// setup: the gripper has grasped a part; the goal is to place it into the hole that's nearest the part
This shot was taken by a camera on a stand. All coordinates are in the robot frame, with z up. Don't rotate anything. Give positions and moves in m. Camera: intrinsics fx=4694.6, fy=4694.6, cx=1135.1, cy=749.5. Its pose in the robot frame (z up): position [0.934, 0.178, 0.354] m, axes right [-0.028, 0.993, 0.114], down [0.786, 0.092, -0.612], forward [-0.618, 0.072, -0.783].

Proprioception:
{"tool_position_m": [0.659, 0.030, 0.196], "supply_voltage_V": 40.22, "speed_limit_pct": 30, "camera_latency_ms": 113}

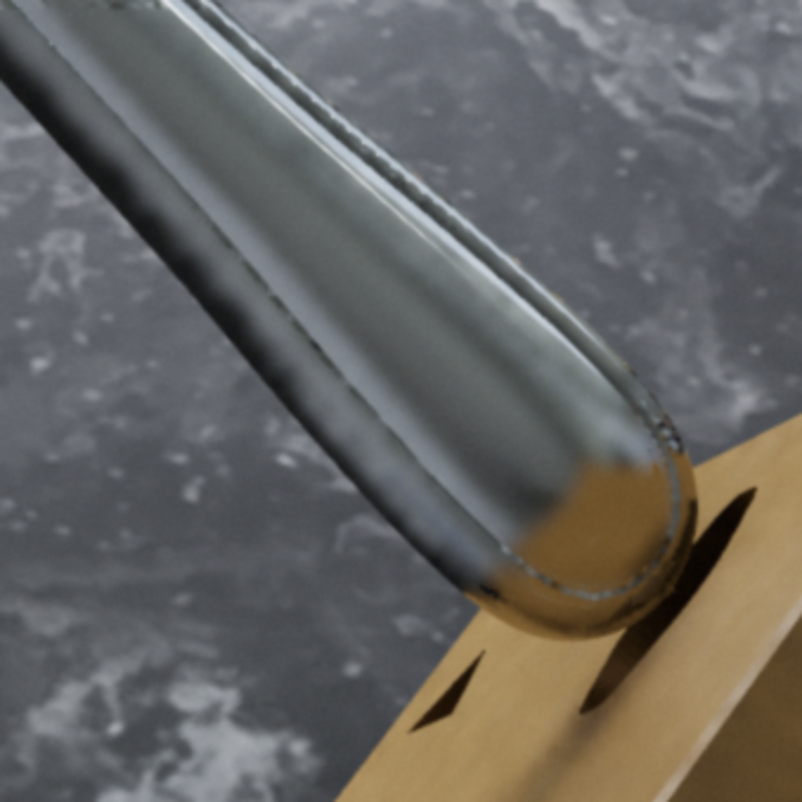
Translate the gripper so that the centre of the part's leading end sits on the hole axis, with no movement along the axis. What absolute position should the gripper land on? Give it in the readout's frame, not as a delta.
[0.659, 0.030, 0.196]
